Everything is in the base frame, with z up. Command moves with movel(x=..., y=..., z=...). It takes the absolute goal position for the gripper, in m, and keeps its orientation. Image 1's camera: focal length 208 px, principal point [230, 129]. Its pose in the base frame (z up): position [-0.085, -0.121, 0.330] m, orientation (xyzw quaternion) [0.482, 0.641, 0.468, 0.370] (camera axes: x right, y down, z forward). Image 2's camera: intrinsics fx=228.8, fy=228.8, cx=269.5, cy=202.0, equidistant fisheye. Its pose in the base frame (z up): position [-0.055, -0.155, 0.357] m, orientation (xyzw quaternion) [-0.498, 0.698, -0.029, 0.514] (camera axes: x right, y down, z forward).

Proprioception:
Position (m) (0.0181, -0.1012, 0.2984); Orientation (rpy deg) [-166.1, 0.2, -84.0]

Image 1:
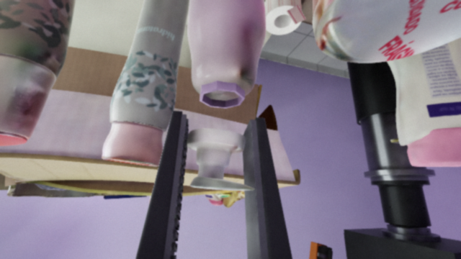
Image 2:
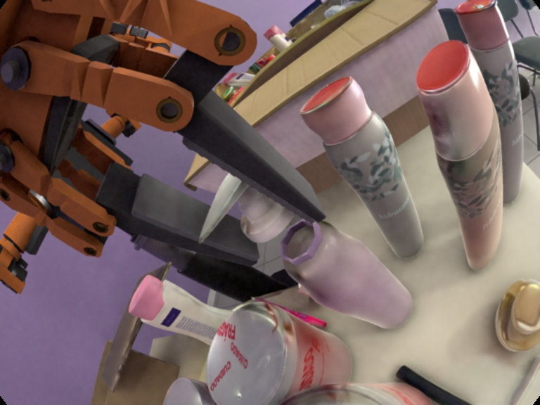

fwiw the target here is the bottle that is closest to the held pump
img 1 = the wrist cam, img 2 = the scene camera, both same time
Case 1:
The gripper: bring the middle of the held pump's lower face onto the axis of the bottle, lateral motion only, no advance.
movel(x=0.0173, y=-0.0997, z=0.2984)
